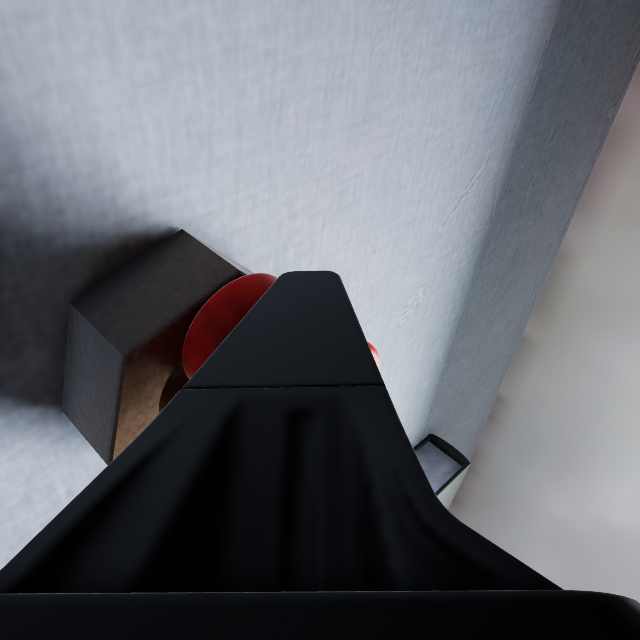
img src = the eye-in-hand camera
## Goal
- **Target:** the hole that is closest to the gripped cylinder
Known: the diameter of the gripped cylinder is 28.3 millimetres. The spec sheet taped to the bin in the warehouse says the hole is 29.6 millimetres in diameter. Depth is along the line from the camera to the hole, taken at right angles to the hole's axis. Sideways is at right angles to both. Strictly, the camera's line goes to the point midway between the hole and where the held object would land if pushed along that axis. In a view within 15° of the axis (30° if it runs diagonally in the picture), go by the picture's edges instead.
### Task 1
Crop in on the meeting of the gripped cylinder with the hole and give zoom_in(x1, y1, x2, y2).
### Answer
zoom_in(0, 200, 360, 560)
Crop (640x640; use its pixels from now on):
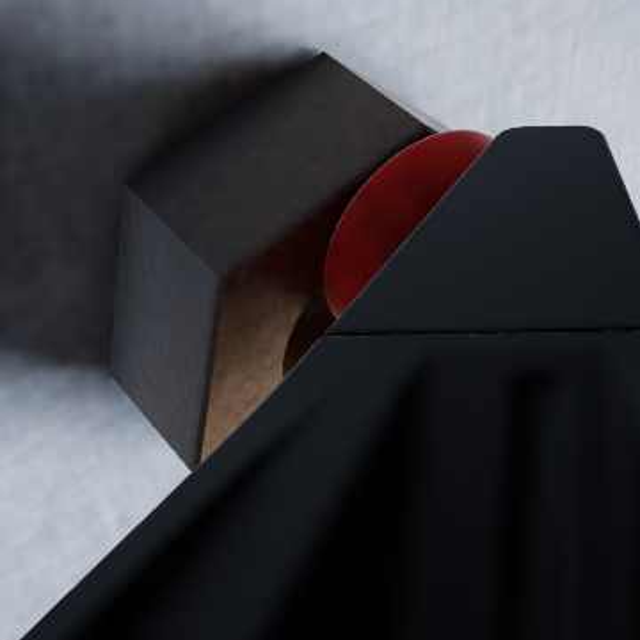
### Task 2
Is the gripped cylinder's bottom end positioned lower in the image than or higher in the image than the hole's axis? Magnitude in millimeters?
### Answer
higher, 11.5 mm
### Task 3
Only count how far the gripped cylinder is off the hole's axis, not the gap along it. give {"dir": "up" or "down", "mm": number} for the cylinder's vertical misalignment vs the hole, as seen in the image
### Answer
{"dir": "up", "mm": 11.5}
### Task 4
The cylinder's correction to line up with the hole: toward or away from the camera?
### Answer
Away
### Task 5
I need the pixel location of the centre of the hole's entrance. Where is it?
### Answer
[382, 321]
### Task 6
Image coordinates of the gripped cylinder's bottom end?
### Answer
[418, 229]
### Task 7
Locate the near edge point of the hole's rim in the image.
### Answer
[325, 279]
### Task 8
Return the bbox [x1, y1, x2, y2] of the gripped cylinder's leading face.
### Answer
[318, 125, 505, 327]
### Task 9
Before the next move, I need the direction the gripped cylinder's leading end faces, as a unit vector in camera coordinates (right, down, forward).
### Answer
[-0.71, -0.51, 0.49]
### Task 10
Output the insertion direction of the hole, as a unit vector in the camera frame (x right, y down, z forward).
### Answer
[-0.71, -0.51, 0.49]
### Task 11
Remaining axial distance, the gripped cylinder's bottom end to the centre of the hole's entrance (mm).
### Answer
2.5 mm
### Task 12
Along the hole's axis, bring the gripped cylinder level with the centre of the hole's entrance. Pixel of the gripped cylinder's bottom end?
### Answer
[405, 219]
